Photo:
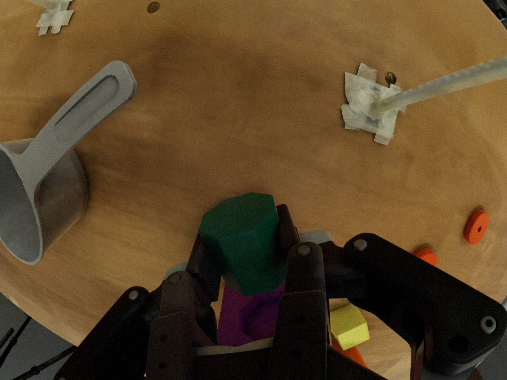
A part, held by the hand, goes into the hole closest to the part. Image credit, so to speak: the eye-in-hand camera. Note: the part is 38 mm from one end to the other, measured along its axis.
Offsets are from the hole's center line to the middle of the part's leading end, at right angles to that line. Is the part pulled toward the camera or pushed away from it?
pushed
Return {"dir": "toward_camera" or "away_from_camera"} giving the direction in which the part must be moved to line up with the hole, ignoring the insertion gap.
{"dir": "toward_camera"}
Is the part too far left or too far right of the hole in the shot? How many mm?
Right, 5 mm
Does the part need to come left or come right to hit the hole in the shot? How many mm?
Left, 5 mm
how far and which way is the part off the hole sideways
5 mm right
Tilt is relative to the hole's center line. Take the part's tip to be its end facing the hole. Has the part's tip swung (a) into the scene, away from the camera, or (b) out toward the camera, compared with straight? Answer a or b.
a
